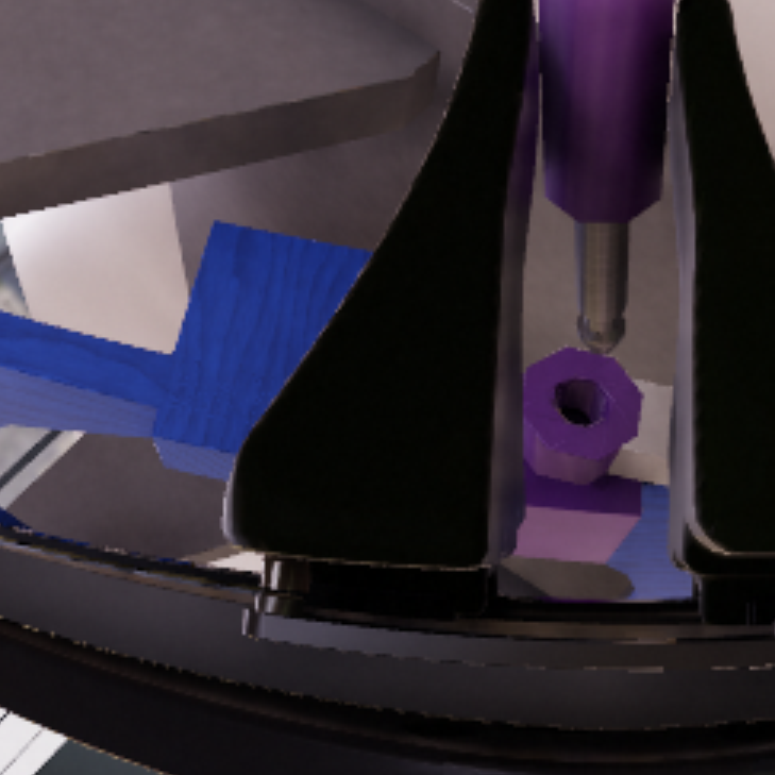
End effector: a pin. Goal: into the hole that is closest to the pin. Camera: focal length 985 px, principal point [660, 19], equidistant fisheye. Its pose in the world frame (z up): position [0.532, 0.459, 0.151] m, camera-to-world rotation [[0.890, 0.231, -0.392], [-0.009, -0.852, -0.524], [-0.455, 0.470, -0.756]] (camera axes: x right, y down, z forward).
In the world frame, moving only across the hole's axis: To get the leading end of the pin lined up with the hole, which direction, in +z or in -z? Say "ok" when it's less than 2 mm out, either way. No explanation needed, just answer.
ok

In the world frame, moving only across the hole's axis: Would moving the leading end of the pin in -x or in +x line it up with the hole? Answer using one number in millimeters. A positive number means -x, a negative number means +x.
-1.1

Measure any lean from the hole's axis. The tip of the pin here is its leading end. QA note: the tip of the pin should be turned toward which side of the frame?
Left

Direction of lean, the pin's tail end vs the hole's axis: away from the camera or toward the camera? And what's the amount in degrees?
0.7° away

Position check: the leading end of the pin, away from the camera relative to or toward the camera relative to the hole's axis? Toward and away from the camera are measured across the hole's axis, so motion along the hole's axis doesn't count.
away

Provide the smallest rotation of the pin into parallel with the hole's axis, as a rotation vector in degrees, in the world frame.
[-2, 0, -13]

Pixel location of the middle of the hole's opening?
[582, 402]

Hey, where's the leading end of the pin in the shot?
[601, 346]

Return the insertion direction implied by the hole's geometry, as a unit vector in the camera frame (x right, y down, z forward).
[-0.26, 0.76, 0.60]

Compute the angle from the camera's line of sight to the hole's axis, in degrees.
30.6

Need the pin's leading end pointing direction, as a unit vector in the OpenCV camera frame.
[-0.05, 0.83, 0.56]

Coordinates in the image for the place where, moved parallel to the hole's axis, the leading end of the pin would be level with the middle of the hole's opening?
[581, 394]

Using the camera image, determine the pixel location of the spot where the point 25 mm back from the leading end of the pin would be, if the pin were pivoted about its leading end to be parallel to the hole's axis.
[637, 259]
